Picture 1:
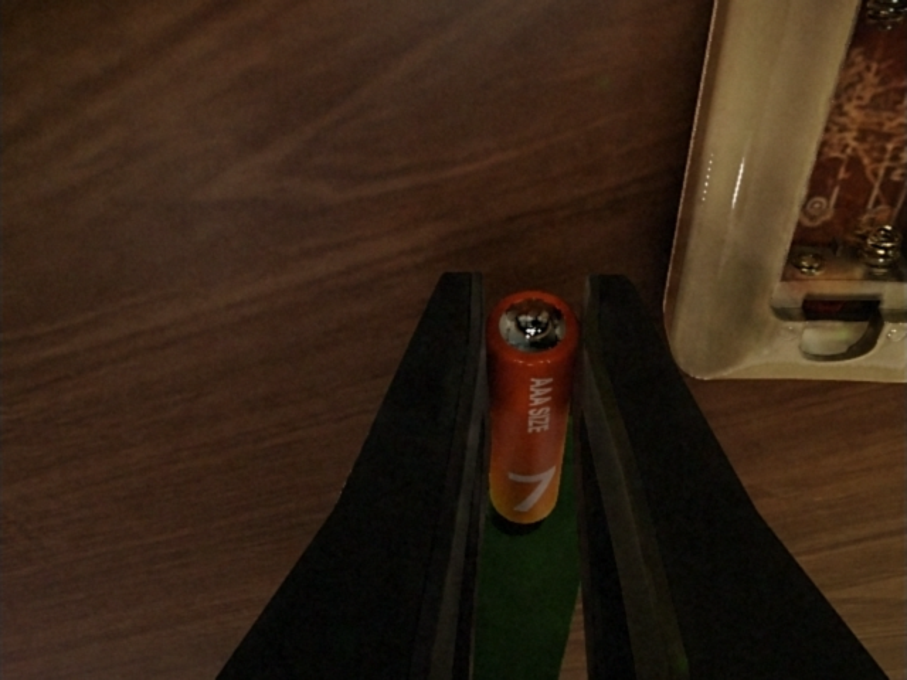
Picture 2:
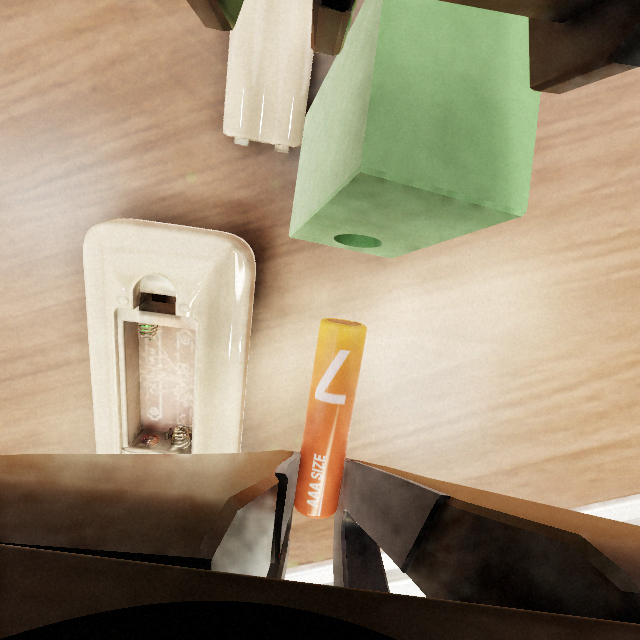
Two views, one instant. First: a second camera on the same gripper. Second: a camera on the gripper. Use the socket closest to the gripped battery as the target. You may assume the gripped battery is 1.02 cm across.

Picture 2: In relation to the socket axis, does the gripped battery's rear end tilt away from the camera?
yes
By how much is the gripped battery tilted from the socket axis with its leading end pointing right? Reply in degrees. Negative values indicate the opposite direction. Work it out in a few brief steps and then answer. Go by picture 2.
Leading end at (344, 322)
30 mm back along its center line: (323, 453)
If it were straight, that would be at (325, 463)
The difference has a component of 3.4 px left
At about 4.61 px/mm, that's 3.4 / 4.61 = 0.7 mm
Its rear end leans asin(0.7 / 30) = 1° that way, so its leading end points right
Answer: 1
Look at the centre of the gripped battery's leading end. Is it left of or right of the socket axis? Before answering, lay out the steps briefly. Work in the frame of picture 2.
Leading end at (344, 322), socket at (357, 241)
Gap along the axis ≈ 18.4 mm
Pushed straight in, it lands at (355, 237)
Its miss has a component of 3.0 px left
Scale that way ≈ 4.57 px/mm
Offset = 3.0 / 4.57 = 0.7 mm
Answer: left
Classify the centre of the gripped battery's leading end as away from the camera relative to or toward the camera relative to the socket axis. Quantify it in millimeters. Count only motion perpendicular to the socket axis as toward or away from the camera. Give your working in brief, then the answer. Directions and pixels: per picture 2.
Picture 2: leading end at (344, 322), socket at (357, 241)
Picture 1: leading end at (523, 493), socket at (516, 504)
Let g be the gap along the axis, d the offset away from picture 2's camera, and s the offset to the right in picture 2
s ≈ -0.7 mm
In picture 2 it looks 17.1 mm out along the axis: 0.97 g + 0.25 d = 17.1
In picture 1 it looks 1.6 mm out along the axis: 0.24 g + 0.96 d - 0.12 s = 1.6
Solving: g = 18.4 mm, d = -3.0 mm
Answer: toward, 3.0 mm
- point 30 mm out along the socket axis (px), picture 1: (518, 451)
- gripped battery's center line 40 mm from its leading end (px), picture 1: (531, 339)
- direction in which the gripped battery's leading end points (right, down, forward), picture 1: [0.05, 0.58, 0.81]
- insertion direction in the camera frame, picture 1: [0.06, 0.43, 0.90]
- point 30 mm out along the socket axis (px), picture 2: (340, 375)
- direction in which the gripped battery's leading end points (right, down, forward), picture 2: [0.15, -0.98, -0.14]
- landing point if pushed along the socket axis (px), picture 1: (521, 520)
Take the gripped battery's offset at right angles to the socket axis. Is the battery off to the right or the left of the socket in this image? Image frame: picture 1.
The right
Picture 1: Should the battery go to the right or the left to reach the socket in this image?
The left
